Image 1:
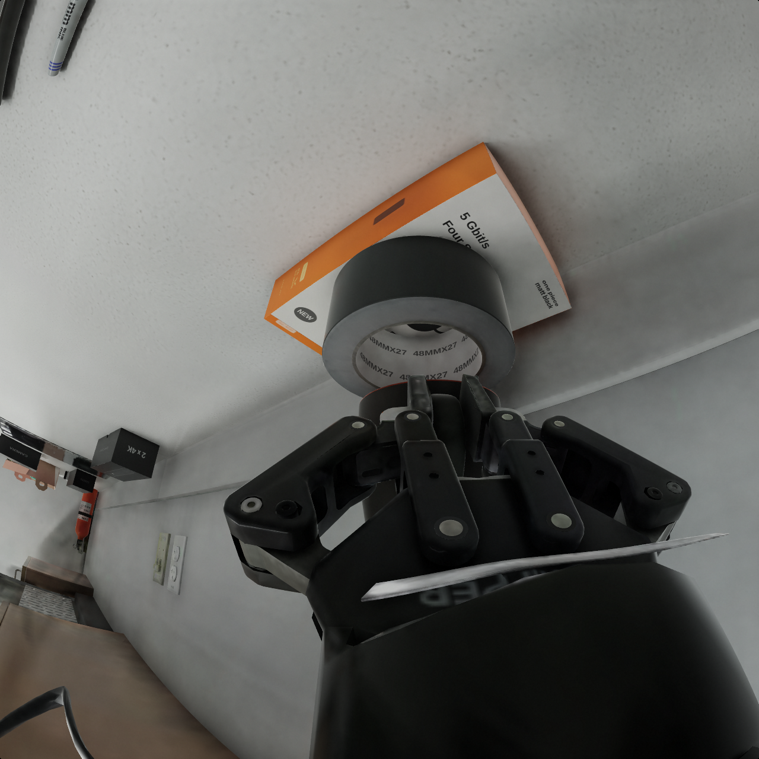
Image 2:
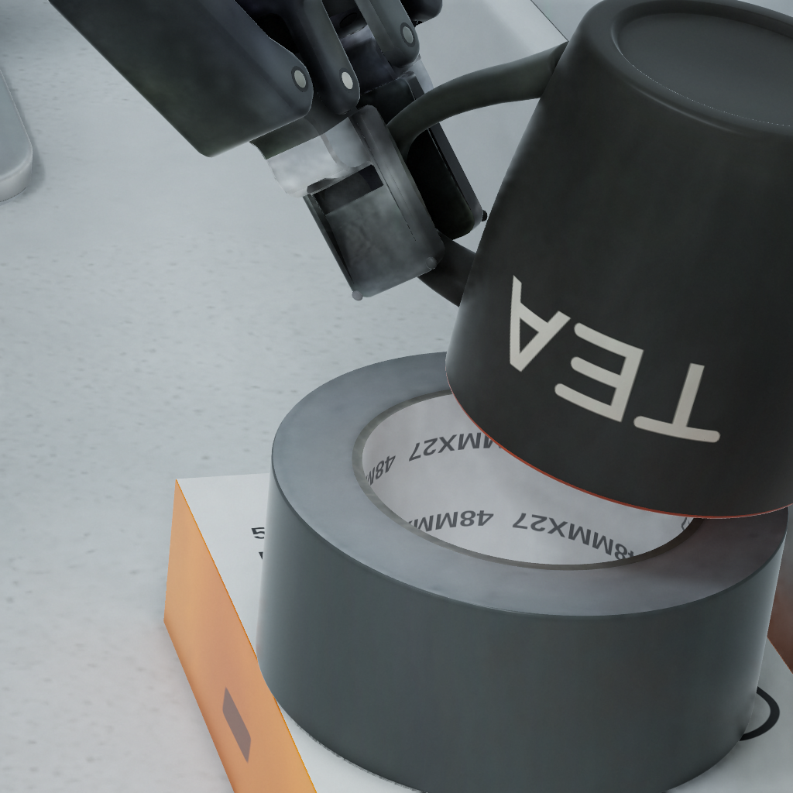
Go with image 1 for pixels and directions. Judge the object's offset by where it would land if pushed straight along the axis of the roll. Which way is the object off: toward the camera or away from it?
Away from the camera, 20.5 mm.
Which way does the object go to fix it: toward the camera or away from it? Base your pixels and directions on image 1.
Toward the camera, 20.5 mm.
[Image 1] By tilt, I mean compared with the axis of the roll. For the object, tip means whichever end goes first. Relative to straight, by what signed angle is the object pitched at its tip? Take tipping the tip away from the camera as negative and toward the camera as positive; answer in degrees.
+7°
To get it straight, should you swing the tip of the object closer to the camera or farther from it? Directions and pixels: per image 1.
farther
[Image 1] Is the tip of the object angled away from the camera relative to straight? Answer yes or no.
no
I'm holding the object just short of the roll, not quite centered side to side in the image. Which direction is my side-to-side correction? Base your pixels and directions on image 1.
Leftward.
